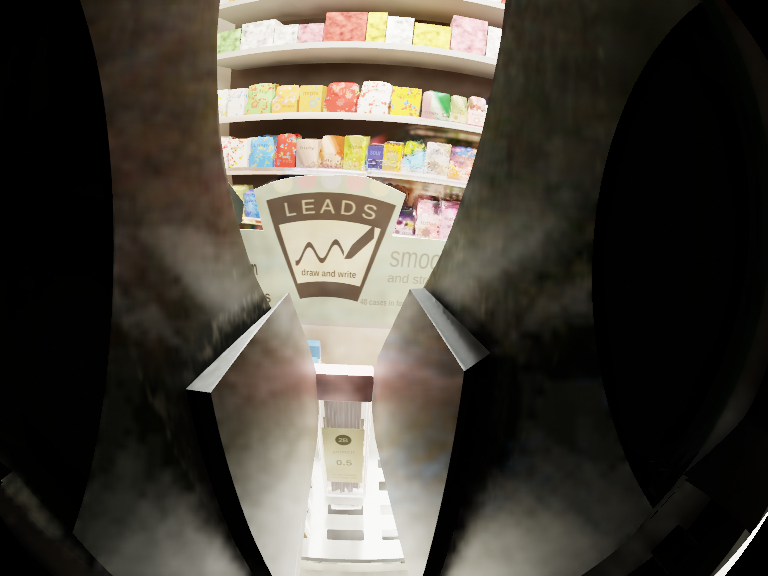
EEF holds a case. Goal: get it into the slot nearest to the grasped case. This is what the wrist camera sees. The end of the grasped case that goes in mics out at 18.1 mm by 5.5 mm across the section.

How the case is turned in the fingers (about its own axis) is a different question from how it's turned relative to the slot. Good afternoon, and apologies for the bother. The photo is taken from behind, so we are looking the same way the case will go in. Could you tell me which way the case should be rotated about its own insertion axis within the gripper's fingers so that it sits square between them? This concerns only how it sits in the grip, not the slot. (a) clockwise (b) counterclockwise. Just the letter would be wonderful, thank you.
b
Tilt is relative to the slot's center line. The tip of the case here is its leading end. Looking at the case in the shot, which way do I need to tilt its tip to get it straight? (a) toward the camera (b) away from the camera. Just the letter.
b
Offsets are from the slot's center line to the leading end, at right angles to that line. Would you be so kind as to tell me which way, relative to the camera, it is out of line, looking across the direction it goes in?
Away from the camera
